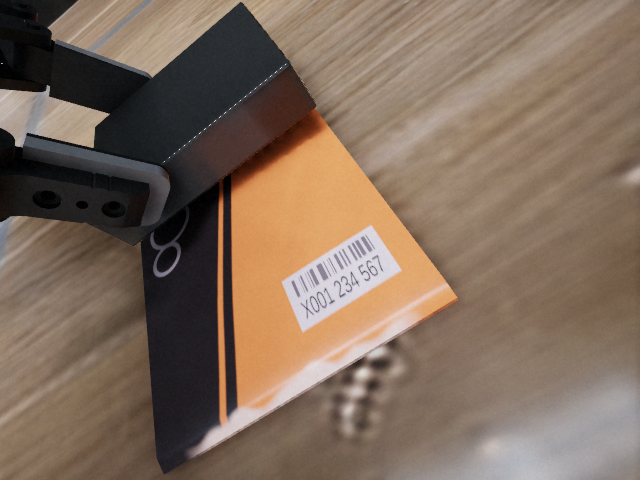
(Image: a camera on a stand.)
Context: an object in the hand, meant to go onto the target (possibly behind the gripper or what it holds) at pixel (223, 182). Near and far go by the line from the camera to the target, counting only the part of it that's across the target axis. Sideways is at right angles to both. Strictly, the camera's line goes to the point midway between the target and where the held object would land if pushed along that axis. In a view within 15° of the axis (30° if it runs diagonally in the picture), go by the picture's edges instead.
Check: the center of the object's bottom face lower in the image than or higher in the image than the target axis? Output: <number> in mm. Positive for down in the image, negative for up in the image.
-9.5
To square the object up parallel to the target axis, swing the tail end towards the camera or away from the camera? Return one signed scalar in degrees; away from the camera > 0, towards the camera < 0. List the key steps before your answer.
If it were straight, the object would be seen about 63° from end-on
It's seen about 64° from end-on
Its tail end leans 64 - 63 = 1° away from the camera, so its leading end points towards the camera
Final answer: -1
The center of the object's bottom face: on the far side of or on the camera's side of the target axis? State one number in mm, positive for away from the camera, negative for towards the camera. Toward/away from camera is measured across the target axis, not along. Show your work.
Leading end at [206, 134], target at [223, 182]
Gap along the axis ≈ 6.8 mm
Pushed straight on, it lands at [217, 144]
Its miss has a component of 31.2 px away from the camera
Scale that way ≈ 1.32 px/mm
Offset = 31.2 / 1.32 = 23.6 mm
Final answer: 23.6
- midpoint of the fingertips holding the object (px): [154, 140]
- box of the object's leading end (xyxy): [129, 39, 318, 248]
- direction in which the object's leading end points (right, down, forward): [0.46, 0.45, 0.77]
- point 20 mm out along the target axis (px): [187, 149]
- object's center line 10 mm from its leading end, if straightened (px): [189, 117]
